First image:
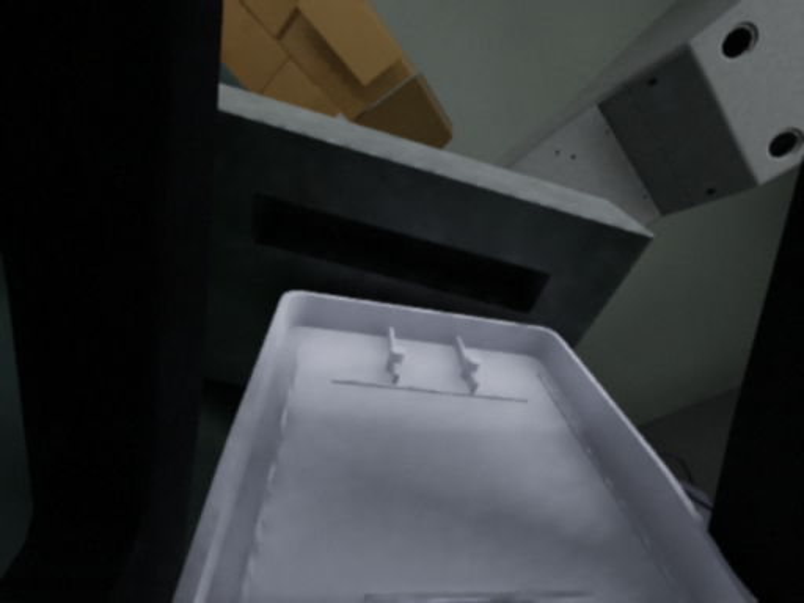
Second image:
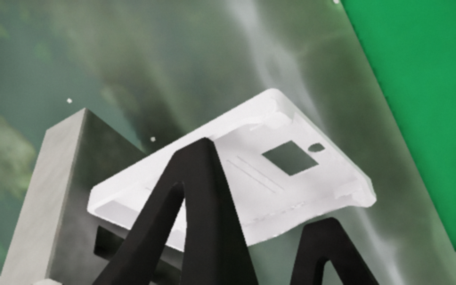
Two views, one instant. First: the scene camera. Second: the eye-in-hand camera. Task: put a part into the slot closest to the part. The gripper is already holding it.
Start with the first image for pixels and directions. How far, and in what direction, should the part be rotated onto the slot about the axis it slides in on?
2 degrees clockwise
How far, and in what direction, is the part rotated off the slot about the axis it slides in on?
2 degrees counterclockwise
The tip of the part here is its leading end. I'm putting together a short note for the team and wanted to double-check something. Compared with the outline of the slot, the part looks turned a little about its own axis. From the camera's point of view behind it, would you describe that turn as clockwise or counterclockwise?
Counterclockwise
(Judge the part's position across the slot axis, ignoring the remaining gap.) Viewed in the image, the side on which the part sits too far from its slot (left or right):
Right
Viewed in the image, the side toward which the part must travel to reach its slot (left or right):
Left
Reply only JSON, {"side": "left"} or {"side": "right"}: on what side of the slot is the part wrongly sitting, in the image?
{"side": "right"}
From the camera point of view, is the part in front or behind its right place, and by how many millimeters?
Behind, 15.5 mm
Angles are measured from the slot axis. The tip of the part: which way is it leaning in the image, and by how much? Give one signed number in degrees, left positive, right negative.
9°
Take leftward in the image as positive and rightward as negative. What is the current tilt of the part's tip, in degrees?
9°
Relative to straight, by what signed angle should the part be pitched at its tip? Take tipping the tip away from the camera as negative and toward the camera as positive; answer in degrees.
+3°
